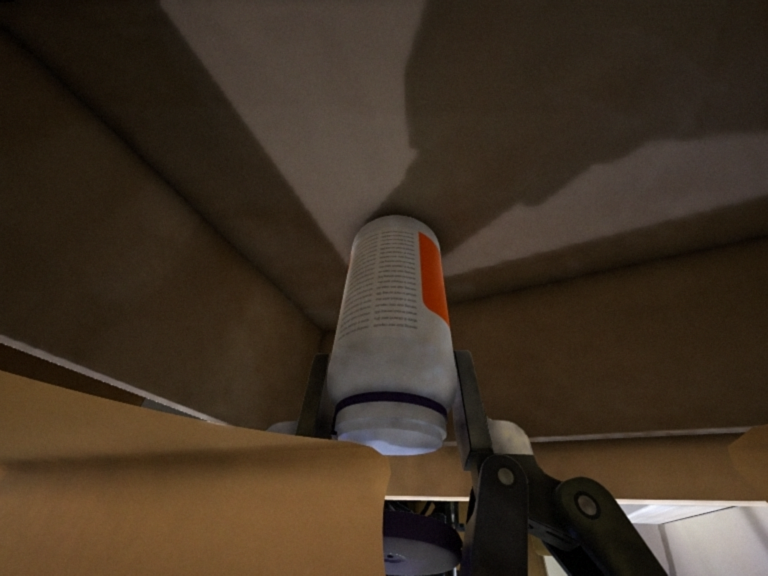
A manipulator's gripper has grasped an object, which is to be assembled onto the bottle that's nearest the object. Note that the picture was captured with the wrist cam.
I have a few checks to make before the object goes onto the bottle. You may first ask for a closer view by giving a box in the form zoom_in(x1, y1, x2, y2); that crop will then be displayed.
zoom_in(270, 336, 510, 576)
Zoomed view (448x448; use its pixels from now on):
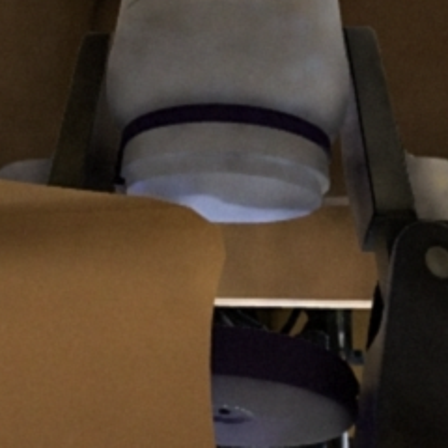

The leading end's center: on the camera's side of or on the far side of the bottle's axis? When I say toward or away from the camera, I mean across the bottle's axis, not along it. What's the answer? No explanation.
far side

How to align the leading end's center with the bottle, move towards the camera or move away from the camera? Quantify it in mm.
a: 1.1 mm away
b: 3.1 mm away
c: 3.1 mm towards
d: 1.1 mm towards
c

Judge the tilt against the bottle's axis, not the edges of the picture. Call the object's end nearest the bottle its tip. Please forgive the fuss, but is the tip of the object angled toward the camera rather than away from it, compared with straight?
No

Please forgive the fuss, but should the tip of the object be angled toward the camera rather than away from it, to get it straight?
Yes

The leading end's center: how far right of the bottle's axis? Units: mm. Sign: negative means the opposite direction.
0.9
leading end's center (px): (223, 372)
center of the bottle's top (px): (223, 202)
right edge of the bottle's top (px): (323, 207)
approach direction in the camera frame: [0.05, -0.74, 0.67]
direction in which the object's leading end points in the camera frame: [0.06, -0.56, 0.82]
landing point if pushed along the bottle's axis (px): (228, 206)
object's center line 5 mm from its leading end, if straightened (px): (221, 417)
